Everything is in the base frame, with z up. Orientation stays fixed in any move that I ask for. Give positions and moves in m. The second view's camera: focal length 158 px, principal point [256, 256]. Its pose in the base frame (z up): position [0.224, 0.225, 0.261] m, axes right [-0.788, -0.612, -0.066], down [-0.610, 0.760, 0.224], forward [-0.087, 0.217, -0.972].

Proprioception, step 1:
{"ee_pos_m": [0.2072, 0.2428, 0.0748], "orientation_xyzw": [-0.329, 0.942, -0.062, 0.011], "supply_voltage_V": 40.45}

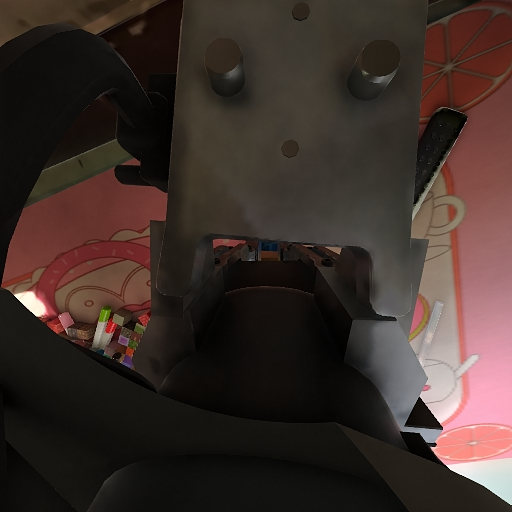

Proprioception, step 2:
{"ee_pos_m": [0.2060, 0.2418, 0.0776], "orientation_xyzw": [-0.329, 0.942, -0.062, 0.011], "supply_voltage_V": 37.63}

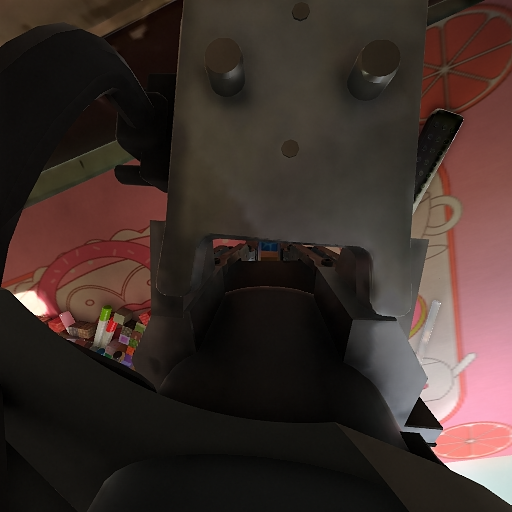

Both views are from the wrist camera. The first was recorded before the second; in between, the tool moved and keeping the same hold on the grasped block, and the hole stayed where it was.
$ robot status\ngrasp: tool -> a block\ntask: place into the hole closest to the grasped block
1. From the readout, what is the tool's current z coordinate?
0.0776

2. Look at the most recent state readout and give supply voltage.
37.63 V

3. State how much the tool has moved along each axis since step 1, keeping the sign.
[-0.0012, -0.0010, 0.0028]
